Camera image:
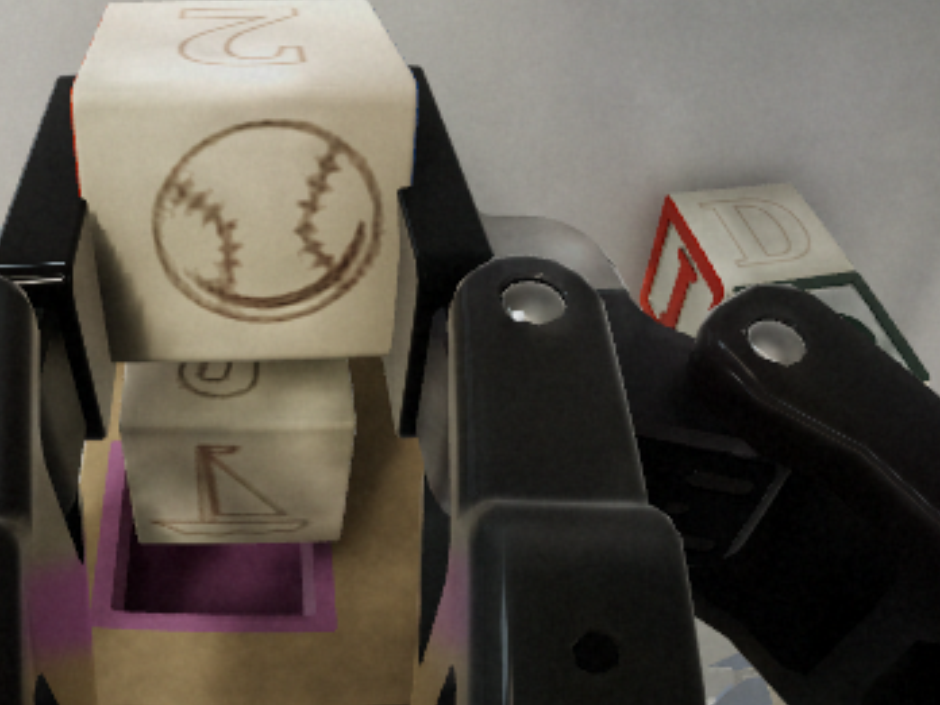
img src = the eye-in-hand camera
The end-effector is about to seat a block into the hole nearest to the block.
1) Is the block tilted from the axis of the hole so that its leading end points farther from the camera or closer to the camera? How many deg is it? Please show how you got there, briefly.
If it were straight, the block would be seen about 48° from end-on
It's seen about 57° from end-on
Its tail end leans 57 - 48 = 9° farther from the camera, so its leading end points closer to the camera
Answer: closer, 9°
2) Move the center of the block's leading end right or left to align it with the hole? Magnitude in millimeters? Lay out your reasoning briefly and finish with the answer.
Leading end at (244, 287), hole at (215, 531)
Gap along the axis ≈ 56.7 mm
Pushed straight in, it lands at (234, 549)
Its miss has a component of 19.5 px right
Scale that way ≈ 6.29 px/mm
Offset = 19.5 / 6.29 = 3.1 mm
Answer: left, 3.1 mm
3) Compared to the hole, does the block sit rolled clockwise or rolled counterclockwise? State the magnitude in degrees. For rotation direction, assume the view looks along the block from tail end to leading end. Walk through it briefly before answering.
Across its leading end, its midline runs from (112, 289) to (376, 283)
Matched to the hole, that would run from (112, 288) to (376, 284)
So it's rolled about 1° counterclockwise
Answer: counterclockwise, 1°
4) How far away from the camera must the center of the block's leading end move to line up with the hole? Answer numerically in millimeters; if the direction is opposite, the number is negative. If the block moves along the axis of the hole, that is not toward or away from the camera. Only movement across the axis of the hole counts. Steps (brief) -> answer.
Leading end at (244, 287), hole at (215, 531)
Gap along the axis ≈ 56.7 mm
Pushed straight in, it lands at (234, 549)
Its miss has a component of 17.6 px closer to the camera
Scale that way ≈ 5.17 px/mm
Offset = 17.6 / 5.17 = 3.4 mm
Answer: 3.4
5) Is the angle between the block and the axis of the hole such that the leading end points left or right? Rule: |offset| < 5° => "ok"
ok
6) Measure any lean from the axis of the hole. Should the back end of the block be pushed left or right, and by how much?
Right, 2°
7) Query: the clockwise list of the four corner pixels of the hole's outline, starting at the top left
(126, 454), (306, 458), (316, 614), (110, 611)
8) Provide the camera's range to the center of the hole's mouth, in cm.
14.9 cm
